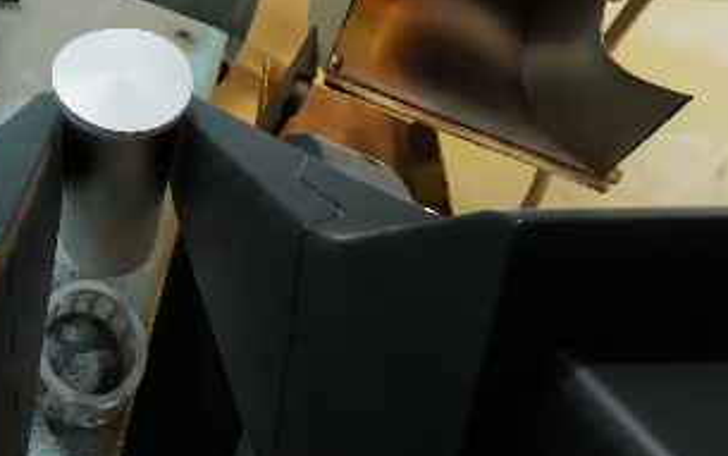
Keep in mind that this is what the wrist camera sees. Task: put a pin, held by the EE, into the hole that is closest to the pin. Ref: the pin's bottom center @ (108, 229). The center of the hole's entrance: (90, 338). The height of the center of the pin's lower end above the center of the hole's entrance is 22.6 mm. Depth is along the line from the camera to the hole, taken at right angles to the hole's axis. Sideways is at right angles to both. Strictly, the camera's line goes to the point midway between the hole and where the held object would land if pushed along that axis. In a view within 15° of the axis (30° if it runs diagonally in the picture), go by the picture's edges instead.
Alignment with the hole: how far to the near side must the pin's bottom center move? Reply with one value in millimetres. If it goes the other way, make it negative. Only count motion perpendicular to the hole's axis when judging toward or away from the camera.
+10.5
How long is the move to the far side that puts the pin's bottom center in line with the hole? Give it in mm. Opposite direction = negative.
-10.5
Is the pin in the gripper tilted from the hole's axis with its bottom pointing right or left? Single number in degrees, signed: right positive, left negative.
+9
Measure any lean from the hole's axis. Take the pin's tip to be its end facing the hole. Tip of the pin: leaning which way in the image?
Right
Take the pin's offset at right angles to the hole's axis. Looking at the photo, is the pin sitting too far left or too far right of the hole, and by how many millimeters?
Too far left, 5.8 mm
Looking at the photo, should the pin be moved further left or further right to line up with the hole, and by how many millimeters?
Further right, 5.8 mm
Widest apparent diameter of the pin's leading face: 98 px
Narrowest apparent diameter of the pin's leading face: 91 px
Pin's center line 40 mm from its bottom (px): (119, 97)
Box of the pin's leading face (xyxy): [59, 186, 156, 278]
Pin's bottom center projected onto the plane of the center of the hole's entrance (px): (86, 280)
